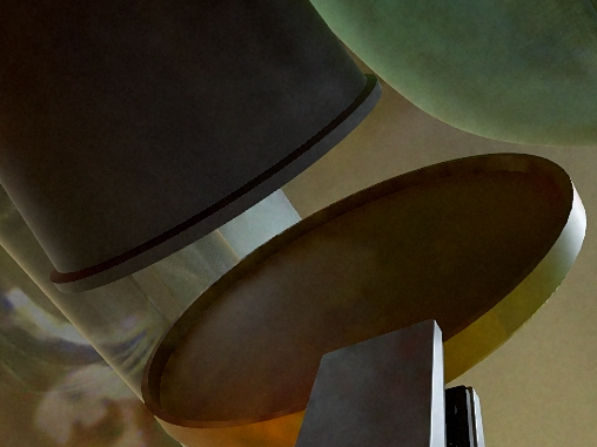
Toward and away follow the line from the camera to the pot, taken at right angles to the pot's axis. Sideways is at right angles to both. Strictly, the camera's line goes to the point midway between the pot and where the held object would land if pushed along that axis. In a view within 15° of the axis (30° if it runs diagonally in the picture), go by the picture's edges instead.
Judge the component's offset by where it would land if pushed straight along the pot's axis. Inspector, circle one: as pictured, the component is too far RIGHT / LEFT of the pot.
Right
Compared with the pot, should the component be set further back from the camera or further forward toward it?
Further back
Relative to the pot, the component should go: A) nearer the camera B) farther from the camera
B
